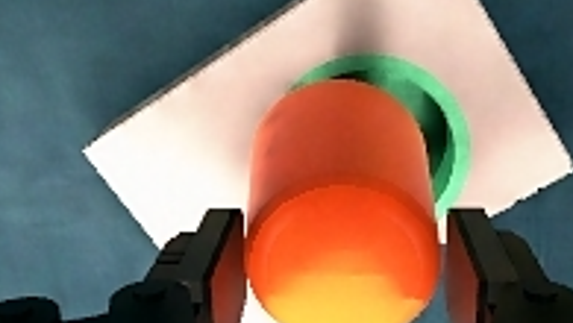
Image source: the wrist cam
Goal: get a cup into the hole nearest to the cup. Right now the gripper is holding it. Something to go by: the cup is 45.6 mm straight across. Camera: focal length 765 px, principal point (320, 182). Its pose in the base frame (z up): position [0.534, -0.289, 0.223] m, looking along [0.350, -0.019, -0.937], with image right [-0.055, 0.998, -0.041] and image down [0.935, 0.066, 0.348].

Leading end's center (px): (338, 162)
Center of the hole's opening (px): (367, 156)
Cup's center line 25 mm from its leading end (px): (337, 206)
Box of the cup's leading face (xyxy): [251, 78, 425, 238]
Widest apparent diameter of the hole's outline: 174 px
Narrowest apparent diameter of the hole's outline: 164 px
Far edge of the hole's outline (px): (366, 235)
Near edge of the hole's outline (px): (368, 69)
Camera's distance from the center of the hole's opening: 20.4 cm
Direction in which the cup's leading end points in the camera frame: [0.03, -0.43, 0.90]
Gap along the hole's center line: 5 mm
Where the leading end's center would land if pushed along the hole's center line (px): (338, 156)
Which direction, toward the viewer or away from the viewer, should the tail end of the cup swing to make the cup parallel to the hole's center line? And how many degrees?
5° toward
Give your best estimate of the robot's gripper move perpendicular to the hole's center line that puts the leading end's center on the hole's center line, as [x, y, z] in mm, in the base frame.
[-0.8, 7.5, 0.0]
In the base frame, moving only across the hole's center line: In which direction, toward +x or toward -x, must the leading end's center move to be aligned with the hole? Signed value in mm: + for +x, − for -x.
-1
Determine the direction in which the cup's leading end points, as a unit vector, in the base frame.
[-0.09, -0.01, -1.00]
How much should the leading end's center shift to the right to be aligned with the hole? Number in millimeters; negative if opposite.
8
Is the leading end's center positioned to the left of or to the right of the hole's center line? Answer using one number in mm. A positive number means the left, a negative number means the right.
8
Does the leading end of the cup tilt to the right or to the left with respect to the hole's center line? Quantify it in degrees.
1° left
